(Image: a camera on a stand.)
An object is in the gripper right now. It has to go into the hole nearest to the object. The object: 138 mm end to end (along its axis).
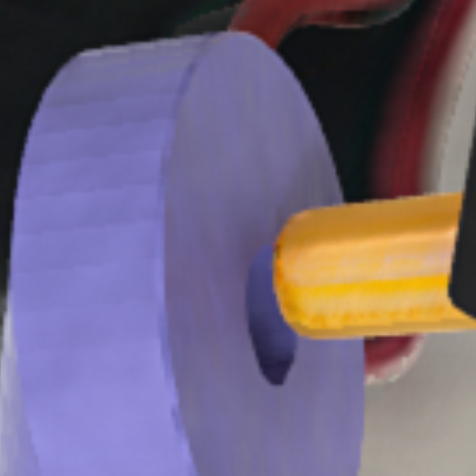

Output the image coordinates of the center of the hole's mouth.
(271, 315)

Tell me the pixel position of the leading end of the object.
(286, 277)

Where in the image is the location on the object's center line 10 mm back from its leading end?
(384, 267)

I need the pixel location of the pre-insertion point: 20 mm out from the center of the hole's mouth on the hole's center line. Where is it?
(470, 295)

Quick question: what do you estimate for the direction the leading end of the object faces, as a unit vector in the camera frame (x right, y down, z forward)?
[-0.92, 0.07, 0.38]

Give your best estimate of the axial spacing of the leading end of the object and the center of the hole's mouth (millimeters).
0.8 mm

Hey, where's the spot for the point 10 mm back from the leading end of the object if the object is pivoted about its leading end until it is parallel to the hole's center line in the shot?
(384, 267)

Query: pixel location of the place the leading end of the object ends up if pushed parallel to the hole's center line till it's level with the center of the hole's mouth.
(279, 277)

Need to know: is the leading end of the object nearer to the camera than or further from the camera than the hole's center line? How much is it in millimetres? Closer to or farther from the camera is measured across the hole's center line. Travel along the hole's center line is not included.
Further, 3.0 mm

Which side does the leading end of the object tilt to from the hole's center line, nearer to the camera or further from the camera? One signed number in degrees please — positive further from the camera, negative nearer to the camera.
-1

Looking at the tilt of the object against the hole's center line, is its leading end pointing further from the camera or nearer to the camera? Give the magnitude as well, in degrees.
Nearer, 1°

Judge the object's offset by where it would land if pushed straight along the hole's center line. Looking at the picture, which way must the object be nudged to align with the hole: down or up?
Down

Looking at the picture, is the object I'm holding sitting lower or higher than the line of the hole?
higher

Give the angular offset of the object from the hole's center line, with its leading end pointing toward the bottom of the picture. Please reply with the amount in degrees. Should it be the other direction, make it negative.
-1

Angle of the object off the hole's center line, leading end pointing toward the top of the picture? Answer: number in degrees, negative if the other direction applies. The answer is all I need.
+1
